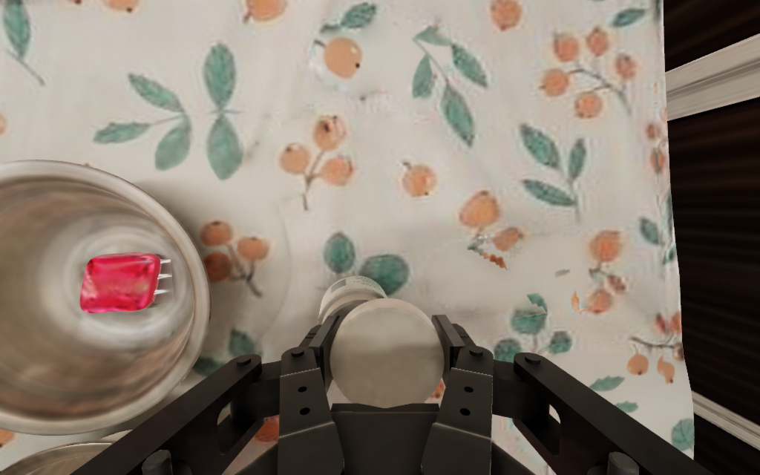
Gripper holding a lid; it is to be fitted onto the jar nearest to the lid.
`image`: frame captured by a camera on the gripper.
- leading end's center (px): (386, 348)
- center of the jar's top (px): (359, 337)
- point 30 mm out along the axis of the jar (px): (364, 368)
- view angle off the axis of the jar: 26 deg
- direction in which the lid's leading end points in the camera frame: [0.03, -0.12, 0.99]
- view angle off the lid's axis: 29 deg
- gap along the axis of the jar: 19.4 mm
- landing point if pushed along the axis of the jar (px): (380, 331)
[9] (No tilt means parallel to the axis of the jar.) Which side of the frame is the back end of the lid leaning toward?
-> Left
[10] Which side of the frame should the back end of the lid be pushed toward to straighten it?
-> Right
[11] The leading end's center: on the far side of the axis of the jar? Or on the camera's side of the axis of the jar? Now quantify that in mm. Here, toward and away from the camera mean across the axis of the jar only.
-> 0.1 mm to the camera's side
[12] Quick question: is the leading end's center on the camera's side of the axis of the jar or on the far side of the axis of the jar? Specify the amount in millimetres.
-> 0.1 mm to the camera's side
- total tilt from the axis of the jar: 10 deg
